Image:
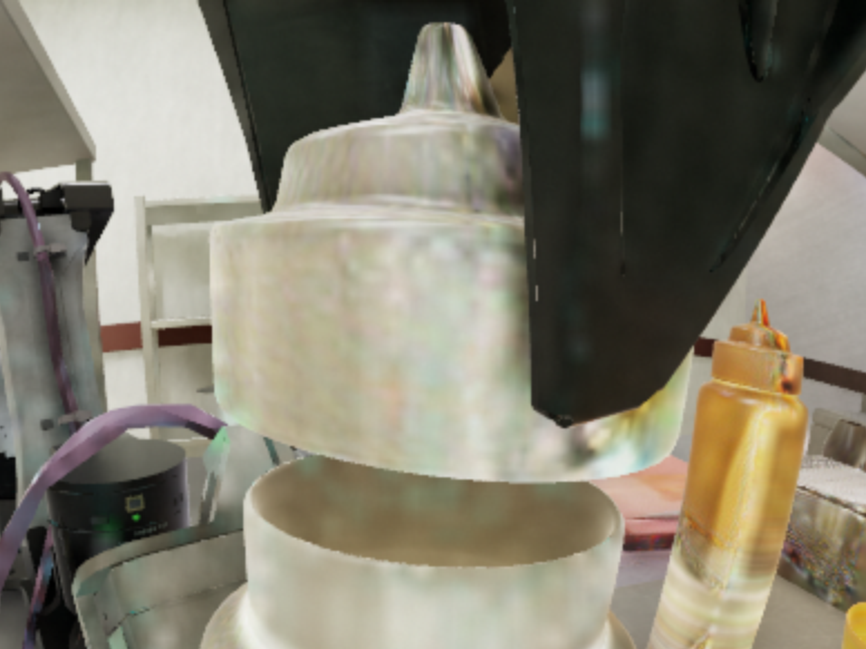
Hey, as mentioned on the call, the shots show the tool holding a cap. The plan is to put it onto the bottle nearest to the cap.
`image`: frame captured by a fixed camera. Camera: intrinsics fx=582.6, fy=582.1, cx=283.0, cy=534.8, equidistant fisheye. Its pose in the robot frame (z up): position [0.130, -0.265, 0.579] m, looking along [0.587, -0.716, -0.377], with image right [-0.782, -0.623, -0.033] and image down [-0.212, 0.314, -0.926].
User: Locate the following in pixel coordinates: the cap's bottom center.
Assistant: (448, 389)
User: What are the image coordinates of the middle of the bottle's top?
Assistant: (435, 488)
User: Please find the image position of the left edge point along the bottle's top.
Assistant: (251, 478)
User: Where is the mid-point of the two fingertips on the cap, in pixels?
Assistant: (465, 319)
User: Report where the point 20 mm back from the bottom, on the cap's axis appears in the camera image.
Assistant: (456, 233)
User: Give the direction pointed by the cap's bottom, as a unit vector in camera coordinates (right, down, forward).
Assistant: [0.02, 0.87, 0.50]
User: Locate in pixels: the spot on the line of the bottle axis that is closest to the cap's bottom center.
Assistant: (439, 386)
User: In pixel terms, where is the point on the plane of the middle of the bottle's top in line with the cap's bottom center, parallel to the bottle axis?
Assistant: (443, 493)
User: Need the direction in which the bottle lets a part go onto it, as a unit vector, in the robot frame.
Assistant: [0.00, 0.00, -1.00]
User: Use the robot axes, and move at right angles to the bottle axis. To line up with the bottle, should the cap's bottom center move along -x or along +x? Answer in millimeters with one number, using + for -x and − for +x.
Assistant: -1.9
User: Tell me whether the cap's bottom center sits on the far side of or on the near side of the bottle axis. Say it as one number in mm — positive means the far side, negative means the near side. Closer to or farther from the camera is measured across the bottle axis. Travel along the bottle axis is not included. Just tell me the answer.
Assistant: -2.0
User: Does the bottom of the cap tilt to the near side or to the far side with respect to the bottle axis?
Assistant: far side
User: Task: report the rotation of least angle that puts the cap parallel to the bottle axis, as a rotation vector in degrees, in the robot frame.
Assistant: [6, 5, 0]
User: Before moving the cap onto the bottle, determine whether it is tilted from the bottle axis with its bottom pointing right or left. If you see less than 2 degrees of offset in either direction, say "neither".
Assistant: left
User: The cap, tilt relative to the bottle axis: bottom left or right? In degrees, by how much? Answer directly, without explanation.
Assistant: 3 degrees left
